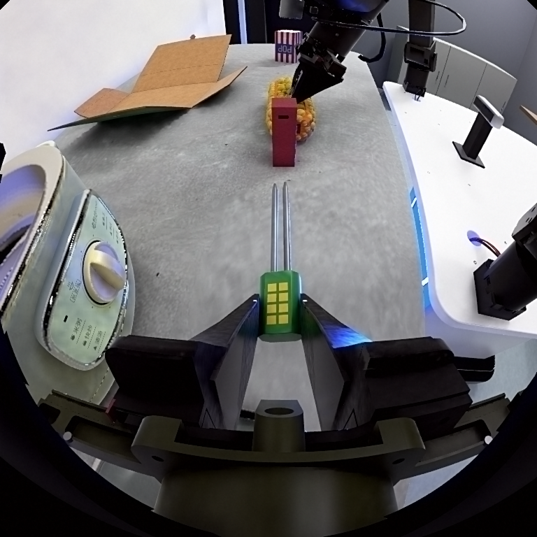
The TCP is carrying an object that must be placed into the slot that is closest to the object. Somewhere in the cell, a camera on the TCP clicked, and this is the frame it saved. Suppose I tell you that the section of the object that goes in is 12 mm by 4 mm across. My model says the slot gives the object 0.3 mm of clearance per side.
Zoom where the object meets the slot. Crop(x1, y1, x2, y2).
crop(180, 70, 370, 260)
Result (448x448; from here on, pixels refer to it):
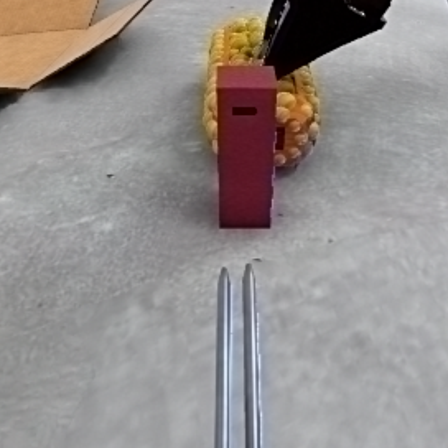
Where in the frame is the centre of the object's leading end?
(236, 266)
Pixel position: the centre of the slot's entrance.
(243, 111)
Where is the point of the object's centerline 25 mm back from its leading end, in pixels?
(237, 320)
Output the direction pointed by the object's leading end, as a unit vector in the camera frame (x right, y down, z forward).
[0.02, -0.85, 0.52]
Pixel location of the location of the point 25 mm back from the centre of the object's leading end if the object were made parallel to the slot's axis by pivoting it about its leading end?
(237, 321)
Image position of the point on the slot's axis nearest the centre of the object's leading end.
(252, 270)
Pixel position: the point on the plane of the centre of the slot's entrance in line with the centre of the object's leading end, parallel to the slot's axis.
(232, 107)
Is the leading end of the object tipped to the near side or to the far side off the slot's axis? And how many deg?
1° to the far side
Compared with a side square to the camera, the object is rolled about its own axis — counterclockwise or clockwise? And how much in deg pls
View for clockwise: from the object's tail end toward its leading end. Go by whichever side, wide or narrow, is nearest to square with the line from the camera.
11° counterclockwise
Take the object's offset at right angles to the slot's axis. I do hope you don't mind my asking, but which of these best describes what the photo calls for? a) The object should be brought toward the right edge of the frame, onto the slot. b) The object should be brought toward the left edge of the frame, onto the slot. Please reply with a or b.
a
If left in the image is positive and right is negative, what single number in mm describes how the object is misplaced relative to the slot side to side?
+5.1 mm
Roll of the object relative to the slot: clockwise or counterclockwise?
Counterclockwise
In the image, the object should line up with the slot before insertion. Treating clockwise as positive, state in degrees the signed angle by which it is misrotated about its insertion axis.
-12°
